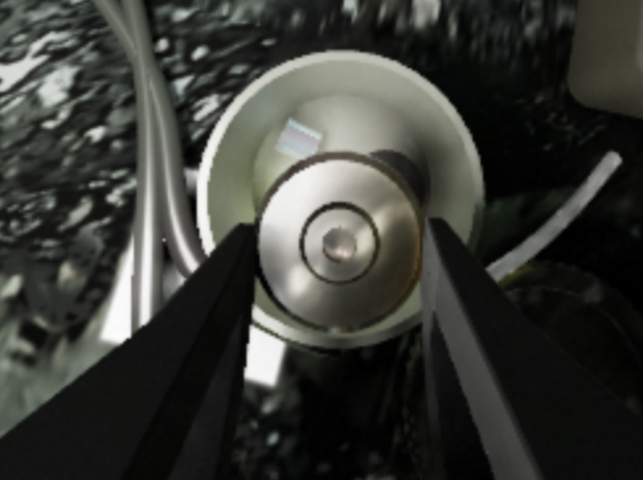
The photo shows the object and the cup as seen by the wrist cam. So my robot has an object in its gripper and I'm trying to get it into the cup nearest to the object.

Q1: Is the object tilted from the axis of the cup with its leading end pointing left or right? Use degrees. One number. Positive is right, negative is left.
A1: 0
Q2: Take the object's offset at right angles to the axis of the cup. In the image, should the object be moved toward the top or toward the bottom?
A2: Top
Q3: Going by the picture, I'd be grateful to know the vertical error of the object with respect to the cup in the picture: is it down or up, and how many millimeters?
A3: Down, 7.1 mm
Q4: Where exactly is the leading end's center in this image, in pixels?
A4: (339, 236)
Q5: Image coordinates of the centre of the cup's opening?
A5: (341, 192)
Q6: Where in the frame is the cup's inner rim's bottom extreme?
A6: (340, 338)
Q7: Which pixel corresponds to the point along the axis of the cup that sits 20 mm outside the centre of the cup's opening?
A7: (341, 197)
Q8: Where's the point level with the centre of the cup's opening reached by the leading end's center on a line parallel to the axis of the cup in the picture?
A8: (340, 227)
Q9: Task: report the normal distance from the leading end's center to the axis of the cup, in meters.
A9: 0.0071
